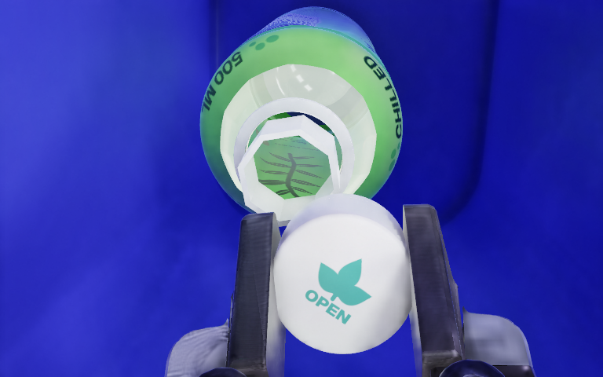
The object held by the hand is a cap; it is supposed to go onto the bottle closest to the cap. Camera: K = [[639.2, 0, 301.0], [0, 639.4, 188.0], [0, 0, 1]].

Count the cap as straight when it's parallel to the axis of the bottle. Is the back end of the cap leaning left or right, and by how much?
Left, 2°
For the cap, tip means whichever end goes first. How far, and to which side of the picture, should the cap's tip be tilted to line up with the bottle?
2° to the left
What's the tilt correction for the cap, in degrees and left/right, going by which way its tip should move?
2° left
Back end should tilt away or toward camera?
away
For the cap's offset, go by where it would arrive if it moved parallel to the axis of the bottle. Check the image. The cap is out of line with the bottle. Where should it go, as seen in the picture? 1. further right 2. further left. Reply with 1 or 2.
2
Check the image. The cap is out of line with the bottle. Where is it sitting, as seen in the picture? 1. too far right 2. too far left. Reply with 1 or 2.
1
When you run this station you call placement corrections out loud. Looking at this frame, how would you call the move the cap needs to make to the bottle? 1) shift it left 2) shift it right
1
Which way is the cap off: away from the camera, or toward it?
away
